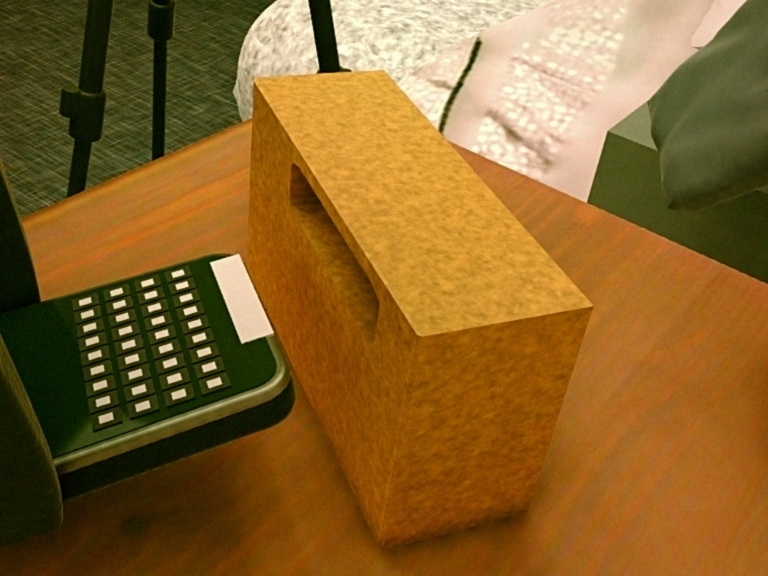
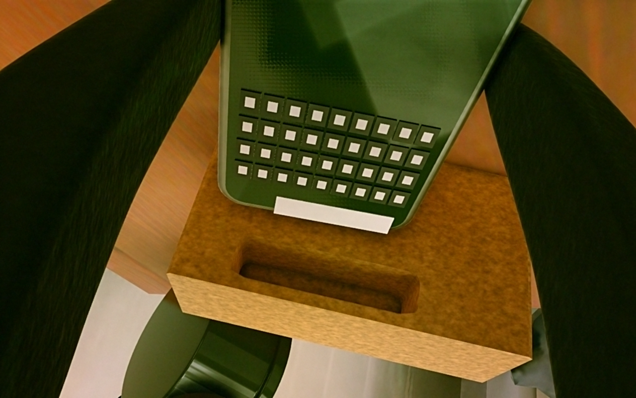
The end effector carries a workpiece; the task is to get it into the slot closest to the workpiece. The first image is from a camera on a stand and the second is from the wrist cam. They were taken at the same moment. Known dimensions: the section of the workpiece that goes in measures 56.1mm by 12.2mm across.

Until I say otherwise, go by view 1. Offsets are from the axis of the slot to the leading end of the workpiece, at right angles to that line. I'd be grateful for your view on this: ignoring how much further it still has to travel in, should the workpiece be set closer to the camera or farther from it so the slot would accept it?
closer
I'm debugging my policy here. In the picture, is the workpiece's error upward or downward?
Downward
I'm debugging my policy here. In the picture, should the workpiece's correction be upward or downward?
Upward
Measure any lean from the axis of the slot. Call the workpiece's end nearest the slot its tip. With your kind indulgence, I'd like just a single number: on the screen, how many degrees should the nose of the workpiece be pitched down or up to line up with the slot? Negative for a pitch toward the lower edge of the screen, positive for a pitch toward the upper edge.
-10°
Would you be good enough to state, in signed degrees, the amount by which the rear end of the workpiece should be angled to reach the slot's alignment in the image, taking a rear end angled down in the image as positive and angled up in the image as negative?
-10°
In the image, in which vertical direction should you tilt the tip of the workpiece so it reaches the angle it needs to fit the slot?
Down
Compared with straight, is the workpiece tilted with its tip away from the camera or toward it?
It's tilted with its tip toward the camera.
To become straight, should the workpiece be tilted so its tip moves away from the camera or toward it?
It should be tilted so its tip moves away from the camera.
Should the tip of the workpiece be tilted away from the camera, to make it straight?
Yes
